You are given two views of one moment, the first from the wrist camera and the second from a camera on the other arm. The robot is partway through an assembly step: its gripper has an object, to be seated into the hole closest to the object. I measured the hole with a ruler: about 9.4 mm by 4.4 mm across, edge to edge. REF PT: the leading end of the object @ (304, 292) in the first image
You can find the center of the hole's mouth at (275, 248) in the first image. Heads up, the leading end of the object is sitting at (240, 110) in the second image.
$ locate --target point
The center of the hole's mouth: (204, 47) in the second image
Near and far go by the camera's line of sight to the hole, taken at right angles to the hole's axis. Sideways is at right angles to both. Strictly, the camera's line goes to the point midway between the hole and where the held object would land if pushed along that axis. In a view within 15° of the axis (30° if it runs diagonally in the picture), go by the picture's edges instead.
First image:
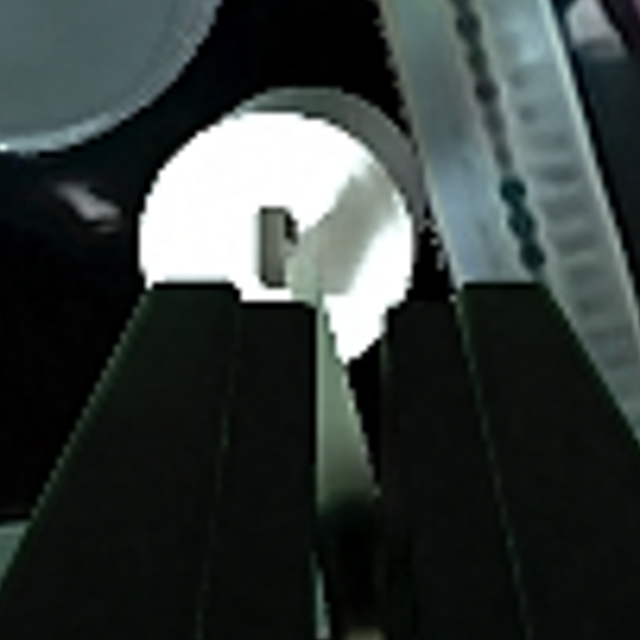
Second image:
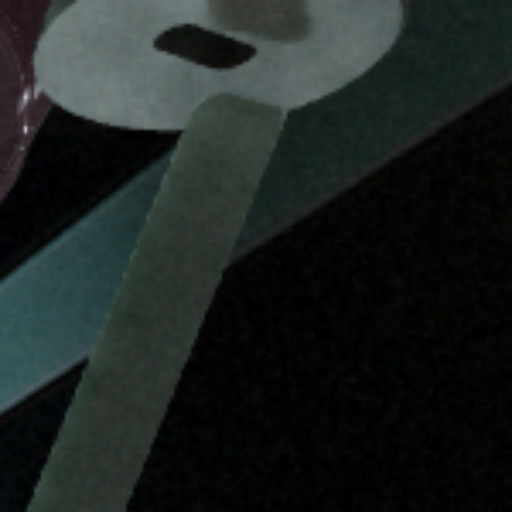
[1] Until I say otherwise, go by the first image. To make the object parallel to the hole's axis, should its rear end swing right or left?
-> left
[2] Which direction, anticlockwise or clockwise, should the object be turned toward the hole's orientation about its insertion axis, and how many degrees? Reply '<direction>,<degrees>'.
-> clockwise,10
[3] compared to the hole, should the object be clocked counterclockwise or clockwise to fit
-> clockwise
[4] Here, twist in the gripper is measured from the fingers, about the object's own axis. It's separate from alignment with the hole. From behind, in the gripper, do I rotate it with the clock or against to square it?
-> with
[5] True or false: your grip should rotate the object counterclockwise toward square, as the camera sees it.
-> False
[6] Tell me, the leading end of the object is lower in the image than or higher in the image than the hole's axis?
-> lower
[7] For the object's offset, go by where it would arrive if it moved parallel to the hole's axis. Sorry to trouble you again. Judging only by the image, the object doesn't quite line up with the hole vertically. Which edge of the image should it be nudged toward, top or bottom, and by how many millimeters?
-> Top, 3 mm
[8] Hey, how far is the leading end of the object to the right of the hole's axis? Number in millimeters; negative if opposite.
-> 4
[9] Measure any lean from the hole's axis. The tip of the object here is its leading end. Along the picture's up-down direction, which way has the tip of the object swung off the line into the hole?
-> Downward
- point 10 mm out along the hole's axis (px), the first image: (264, 264)
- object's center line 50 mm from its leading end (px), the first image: (318, 365)
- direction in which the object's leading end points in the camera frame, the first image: [0.01, -0.25, 0.97]
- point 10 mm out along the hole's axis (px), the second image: (165, 143)
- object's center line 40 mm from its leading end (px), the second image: (93, 466)
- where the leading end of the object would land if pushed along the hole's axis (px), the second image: (270, 36)
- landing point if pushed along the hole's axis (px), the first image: (311, 279)
